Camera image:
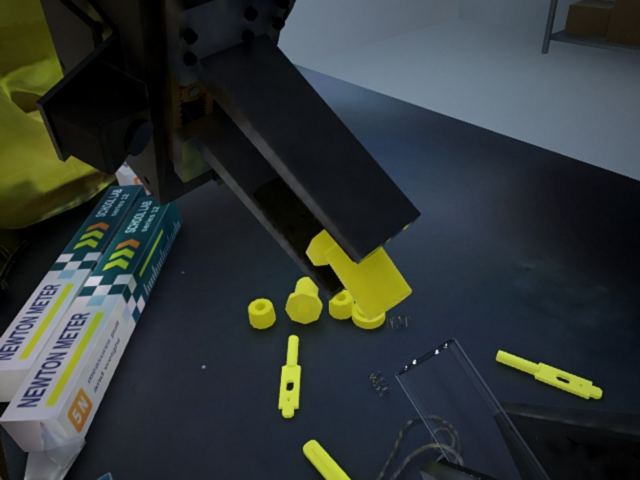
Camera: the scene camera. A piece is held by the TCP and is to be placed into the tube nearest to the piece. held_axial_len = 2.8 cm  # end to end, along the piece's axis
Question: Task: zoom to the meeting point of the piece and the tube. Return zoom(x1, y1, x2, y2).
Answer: zoom(320, 250, 490, 420)
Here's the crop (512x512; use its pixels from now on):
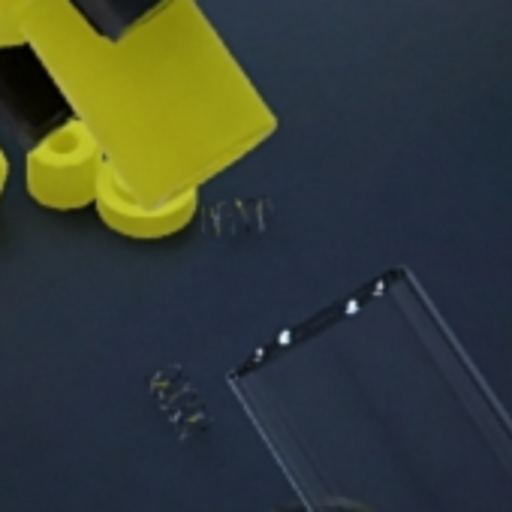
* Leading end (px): (212, 170)
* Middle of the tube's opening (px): (314, 319)
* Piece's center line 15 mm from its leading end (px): (128, 46)
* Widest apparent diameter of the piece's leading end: 161 px
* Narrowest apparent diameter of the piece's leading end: 11 px
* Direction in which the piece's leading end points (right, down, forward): [0.54, 0.80, -0.26]
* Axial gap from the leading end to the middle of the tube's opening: 16.7 mm
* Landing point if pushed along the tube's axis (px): (307, 317)
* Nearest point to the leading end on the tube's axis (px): (211, 160)
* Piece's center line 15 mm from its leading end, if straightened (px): (131, 45)
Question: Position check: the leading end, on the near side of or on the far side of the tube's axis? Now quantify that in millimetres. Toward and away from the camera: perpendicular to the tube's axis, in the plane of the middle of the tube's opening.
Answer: Can't tell exactly from this view: somewhere between 2.0 mm to the near side and 21.0 mm to the far side. A closer look or another angle would help.
